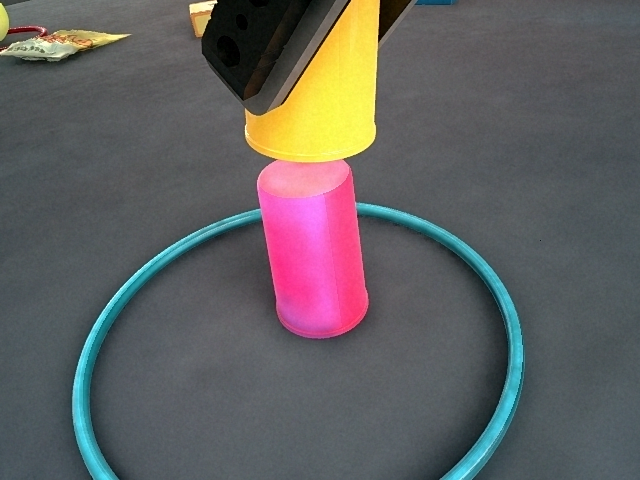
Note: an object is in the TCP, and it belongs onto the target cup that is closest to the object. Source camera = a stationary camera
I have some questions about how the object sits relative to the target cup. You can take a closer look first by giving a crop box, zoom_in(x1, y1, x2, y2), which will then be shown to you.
zoom_in(220, 50, 400, 230)
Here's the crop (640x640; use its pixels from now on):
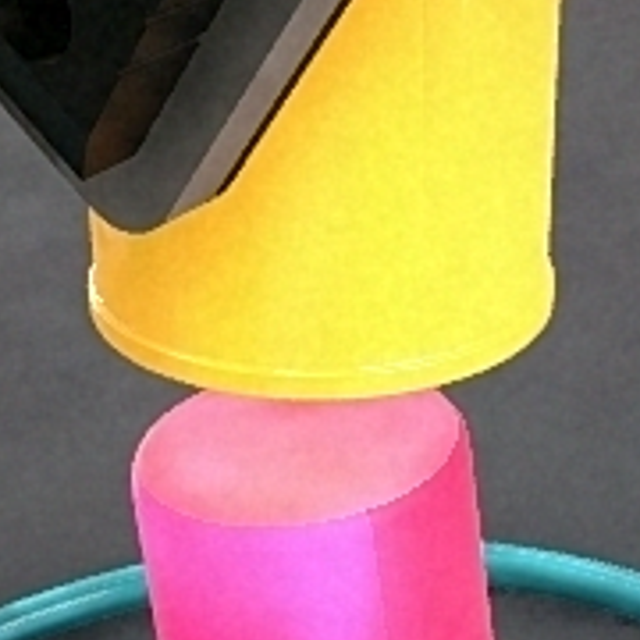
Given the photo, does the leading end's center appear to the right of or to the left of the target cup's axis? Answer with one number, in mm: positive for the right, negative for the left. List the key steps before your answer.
Leading end at (322,293), target cup at (295,432)
Gap along the axis ≈ 10.0 mm
Pushed straight on, it lands at (336,403)
Its miss has a component of 43.8 px to the right
Scale that way ≈ 11.96 px/mm
Offset = 43.8 / 11.96 = 3.7 mm
Final answer: 3.7
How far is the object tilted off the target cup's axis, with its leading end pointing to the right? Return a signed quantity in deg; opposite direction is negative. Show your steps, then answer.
Leading end at (322,293)
10 mm back along its center line: (319,173)
If it were straight, that would be at (306,174)
The difference has a component of 13.1 px to the right
At about 12.9 px/mm, that's 13.1 / 12.9 = 1.0 mm
Its top leans asin(1.0 / 10) = 6° that way, so its leading end points to the left
Final answer: -6
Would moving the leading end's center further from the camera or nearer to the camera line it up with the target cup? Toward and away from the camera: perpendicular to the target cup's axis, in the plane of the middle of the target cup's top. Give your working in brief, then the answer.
Leading end at (322,293), target cup at (295,432)
Gap along the axis ≈ 10.0 mm
Pushed straight on, it lands at (336,403)
Its miss has a component of 23.3 px further from the camera
Scale that way ≈ 5.71 px/mm
Offset = 23.3 / 5.71 = 4.1 mm
Final answer: Nearer
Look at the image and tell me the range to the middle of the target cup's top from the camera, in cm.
14.2 cm
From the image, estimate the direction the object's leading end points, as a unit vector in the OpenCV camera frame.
[0.01, 0.80, 0.60]
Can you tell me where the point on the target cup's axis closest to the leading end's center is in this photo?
(279,321)
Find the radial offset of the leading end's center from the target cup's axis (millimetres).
5.5 mm
